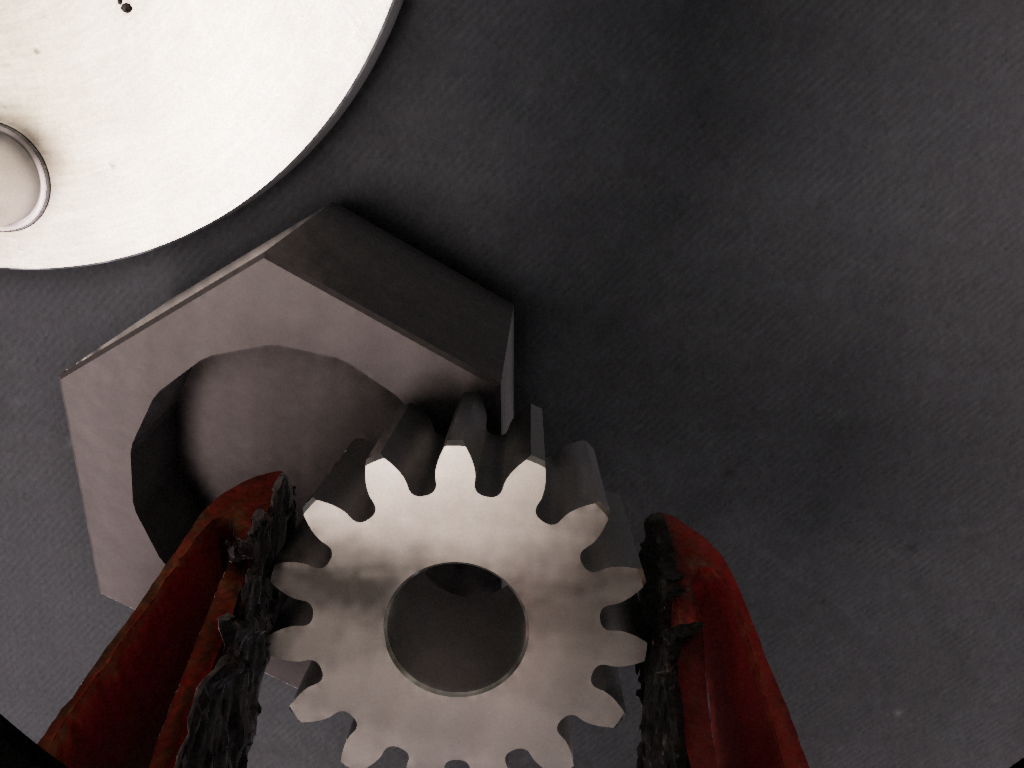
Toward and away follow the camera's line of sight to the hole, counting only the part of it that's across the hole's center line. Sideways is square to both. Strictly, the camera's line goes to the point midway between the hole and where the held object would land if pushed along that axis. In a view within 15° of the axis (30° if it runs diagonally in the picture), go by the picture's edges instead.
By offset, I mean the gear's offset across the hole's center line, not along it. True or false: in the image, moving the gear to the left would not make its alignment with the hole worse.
True

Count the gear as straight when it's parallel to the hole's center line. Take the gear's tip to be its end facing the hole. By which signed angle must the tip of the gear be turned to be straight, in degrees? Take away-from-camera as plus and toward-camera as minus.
-9°

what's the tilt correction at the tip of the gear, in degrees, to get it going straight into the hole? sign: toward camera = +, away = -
+9°
